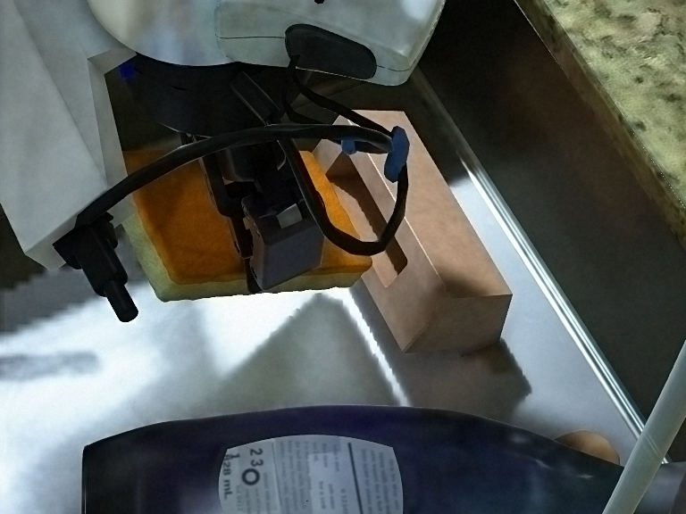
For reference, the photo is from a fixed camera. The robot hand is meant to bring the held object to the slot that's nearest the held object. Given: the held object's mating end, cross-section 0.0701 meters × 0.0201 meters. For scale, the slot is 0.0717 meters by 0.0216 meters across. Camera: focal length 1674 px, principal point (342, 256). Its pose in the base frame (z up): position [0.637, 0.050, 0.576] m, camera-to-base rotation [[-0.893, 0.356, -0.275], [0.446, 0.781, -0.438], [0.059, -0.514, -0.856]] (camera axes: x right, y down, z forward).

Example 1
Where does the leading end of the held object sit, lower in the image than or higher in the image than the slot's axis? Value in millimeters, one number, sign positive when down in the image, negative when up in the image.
-0.3
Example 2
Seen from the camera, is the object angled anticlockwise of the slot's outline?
No
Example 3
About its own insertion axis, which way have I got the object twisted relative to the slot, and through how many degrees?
Clockwise, through 2 degrees.
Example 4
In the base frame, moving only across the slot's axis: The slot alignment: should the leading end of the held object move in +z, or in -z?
-z
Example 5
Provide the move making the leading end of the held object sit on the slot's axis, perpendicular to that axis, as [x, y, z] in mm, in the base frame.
[1.3, -1.8, -2.4]
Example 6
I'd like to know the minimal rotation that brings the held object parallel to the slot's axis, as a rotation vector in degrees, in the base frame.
[1, 1, -1]
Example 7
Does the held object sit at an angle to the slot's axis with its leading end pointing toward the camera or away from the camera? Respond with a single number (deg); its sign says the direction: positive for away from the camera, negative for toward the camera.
2
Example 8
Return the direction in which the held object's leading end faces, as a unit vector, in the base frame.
[-0.86, -0.01, -0.52]
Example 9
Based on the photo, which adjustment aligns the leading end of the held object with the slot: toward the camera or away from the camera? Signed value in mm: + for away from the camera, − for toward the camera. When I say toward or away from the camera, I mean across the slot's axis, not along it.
3.2
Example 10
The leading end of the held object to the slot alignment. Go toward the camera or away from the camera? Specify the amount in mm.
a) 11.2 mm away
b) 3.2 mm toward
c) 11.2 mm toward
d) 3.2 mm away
d
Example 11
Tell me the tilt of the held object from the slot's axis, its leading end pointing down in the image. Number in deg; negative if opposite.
0
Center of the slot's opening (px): (364, 217)
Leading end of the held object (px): (334, 218)
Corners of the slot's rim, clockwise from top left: (344, 147), (409, 261), (385, 289), (322, 176)
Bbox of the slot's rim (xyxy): [322, 147, 409, 289]
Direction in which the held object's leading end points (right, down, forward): [0.73, -0.04, 0.68]
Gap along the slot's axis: 22.1 mm
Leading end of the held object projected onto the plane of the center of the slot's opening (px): (369, 217)
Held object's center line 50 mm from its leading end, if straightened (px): (251, 220)
